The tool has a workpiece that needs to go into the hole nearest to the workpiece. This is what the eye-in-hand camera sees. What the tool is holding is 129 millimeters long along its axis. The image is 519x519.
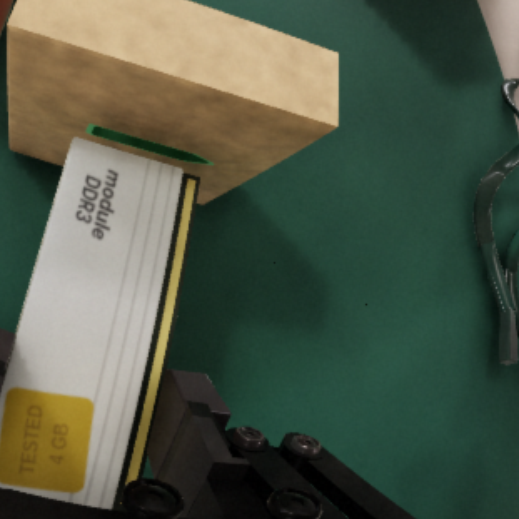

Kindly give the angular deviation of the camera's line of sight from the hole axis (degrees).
70 deg
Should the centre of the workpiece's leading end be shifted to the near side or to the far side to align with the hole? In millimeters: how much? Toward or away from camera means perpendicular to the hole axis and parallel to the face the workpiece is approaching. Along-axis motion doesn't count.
far side, 13.1 mm
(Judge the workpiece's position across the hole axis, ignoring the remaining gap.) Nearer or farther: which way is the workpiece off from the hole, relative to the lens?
Nearer
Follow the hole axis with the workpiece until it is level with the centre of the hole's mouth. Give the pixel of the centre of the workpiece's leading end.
(145, 125)
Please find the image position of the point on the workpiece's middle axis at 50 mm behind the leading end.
(85, 380)
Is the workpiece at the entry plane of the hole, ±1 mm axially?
no
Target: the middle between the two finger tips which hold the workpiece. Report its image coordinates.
(80, 383)
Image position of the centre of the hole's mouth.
(151, 147)
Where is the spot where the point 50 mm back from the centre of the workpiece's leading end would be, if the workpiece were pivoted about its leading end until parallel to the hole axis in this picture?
(83, 378)
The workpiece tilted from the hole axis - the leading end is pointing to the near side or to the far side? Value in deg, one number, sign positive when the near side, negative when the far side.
-7
